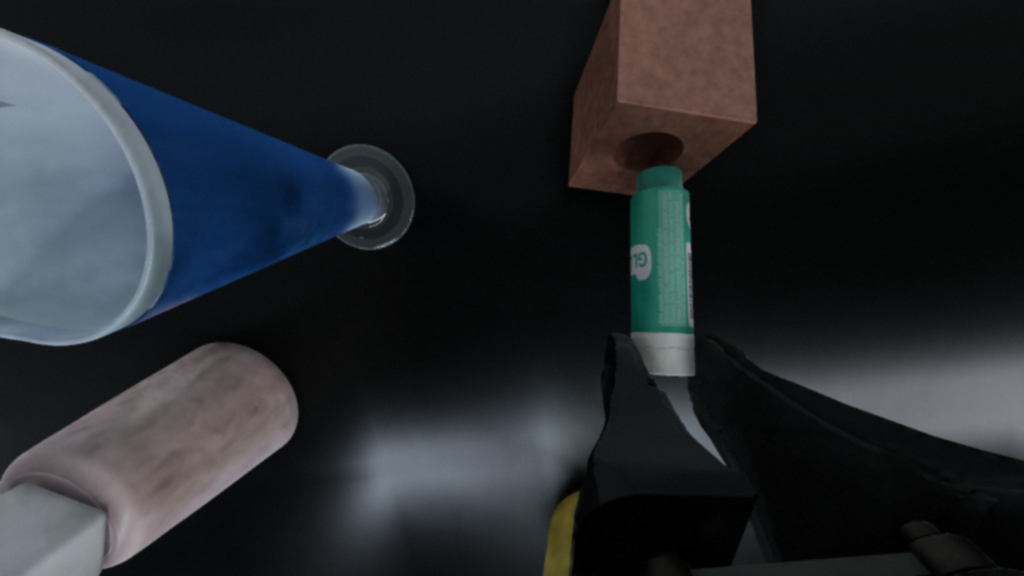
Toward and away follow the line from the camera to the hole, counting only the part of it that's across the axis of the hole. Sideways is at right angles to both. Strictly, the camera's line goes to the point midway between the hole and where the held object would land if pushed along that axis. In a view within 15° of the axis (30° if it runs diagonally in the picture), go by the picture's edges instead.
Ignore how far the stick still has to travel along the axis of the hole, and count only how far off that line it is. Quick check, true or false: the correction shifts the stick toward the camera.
True
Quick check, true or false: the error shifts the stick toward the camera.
False
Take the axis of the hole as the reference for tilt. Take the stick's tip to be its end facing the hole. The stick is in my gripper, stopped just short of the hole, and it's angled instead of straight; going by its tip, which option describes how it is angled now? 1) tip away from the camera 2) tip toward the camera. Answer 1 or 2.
2
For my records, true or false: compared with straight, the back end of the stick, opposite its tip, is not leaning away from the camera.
False
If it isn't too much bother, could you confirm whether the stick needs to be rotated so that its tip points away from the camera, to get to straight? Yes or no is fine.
Yes
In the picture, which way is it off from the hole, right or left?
right
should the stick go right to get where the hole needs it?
no
